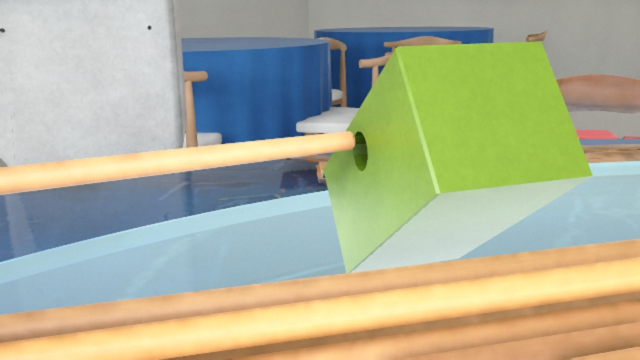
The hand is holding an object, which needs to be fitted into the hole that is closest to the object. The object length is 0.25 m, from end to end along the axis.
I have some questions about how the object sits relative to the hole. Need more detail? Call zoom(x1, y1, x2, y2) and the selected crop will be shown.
zoom(230, 70, 390, 230)
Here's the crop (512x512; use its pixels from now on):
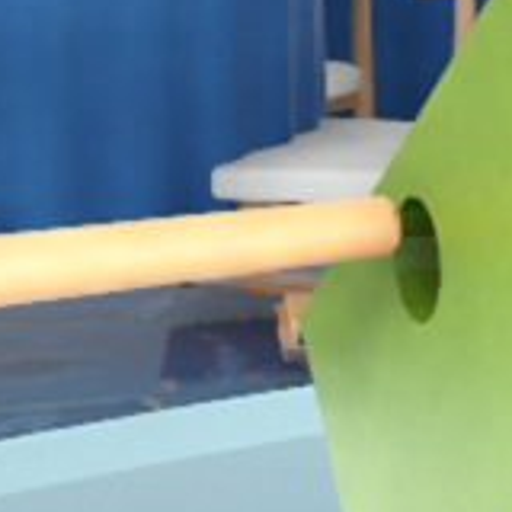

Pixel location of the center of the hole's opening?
(416, 260)

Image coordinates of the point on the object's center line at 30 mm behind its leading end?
(53, 264)

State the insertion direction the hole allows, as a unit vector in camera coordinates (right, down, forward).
[0.95, -0.10, 0.29]

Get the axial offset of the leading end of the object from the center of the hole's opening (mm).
1.9 mm

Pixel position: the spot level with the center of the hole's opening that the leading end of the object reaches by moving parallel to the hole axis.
(414, 222)

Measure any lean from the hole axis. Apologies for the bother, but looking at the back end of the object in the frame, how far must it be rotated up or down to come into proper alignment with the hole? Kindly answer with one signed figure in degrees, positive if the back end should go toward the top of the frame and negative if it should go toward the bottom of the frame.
+2°
